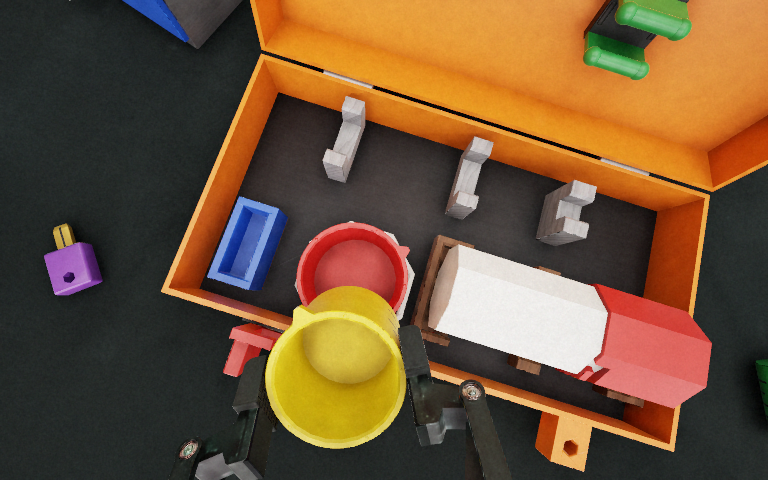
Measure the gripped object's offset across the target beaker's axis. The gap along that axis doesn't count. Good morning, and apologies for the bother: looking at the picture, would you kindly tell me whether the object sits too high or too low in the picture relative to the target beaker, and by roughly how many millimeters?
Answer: Too low, by 28.1 mm

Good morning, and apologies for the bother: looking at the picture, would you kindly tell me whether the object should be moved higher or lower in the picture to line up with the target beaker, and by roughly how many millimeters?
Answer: Higher, by 28.1 mm

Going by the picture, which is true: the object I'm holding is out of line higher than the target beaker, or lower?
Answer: lower

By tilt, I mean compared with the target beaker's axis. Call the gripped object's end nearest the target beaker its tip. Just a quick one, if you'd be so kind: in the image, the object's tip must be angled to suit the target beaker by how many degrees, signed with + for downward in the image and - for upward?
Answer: +13°

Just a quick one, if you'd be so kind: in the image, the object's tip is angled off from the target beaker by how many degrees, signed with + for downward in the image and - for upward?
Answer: -13°

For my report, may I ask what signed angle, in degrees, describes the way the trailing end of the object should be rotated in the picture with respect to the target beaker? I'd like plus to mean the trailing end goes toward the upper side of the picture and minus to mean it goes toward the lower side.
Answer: +13°

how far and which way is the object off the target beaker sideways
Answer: 0.9 mm left

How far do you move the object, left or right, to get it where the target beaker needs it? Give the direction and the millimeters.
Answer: 0.9 mm right

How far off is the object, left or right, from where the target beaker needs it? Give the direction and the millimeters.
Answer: 0.9 mm left

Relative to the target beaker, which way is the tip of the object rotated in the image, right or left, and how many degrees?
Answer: Right, 3 degrees

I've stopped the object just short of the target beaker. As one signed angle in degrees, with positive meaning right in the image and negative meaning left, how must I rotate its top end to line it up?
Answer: 3°

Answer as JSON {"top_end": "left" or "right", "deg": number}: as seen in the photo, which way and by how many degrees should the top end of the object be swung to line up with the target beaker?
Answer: {"top_end": "right", "deg": 3}
